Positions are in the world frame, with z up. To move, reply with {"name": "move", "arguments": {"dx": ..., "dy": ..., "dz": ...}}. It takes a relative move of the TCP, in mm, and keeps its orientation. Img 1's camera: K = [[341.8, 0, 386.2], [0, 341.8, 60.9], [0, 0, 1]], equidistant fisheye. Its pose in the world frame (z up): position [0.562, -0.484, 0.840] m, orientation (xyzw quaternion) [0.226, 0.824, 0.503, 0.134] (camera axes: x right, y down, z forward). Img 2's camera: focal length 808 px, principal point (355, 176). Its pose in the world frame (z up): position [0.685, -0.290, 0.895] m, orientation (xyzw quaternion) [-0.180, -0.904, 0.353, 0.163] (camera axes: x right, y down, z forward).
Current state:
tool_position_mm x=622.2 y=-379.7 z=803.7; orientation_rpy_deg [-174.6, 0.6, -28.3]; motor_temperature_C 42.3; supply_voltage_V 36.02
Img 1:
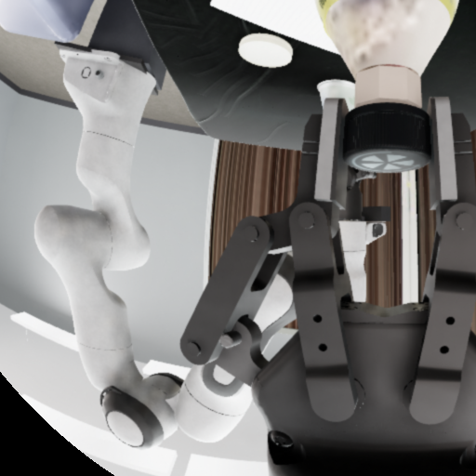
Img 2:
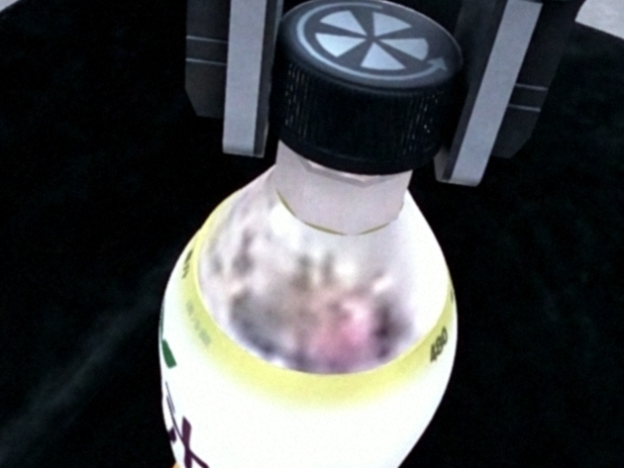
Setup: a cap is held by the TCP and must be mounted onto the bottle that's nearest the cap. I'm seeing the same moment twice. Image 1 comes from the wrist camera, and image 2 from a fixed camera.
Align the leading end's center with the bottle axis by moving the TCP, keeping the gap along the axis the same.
{"name": "move", "arguments": {"dx": -0.1, "dy": -0.2, "dz": 0.0}}

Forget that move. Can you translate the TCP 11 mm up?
{"name": "move", "arguments": {"dx": 0.0, "dy": 0.0, "dz": 11.0}}
